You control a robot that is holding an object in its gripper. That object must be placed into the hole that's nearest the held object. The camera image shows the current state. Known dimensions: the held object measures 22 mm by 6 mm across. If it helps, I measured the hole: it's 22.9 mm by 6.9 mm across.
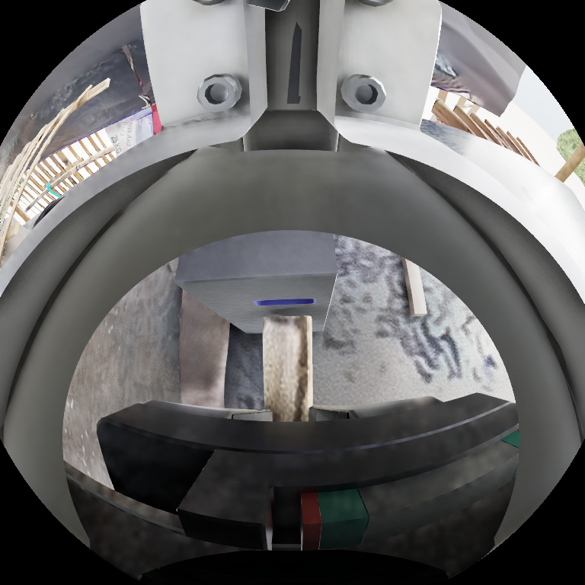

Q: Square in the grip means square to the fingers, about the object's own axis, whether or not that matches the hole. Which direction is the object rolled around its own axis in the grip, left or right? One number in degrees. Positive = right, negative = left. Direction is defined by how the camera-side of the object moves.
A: -27

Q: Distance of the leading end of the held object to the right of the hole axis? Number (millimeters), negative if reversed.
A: 0.4

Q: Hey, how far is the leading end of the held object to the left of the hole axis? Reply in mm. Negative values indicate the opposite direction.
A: -0.4

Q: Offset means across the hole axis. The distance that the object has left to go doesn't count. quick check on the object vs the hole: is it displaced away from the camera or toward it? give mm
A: away from the camera, 8.4 mm

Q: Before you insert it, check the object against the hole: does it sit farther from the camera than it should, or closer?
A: Farther

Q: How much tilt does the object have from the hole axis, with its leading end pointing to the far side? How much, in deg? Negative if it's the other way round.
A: -13

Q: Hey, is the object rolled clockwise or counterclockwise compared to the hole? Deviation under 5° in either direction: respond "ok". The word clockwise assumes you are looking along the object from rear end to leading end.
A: counterclockwise

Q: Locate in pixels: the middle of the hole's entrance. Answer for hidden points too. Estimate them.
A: (284, 302)

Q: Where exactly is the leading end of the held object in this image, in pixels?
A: (285, 316)

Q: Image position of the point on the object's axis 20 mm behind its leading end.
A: (286, 362)

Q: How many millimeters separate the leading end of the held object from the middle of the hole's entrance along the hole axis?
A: 3.8 mm

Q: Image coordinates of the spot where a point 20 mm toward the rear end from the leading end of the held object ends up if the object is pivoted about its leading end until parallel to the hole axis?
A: (286, 363)

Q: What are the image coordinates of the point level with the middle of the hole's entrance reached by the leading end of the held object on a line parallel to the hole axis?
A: (285, 308)

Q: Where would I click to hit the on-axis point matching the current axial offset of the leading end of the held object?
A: (284, 311)
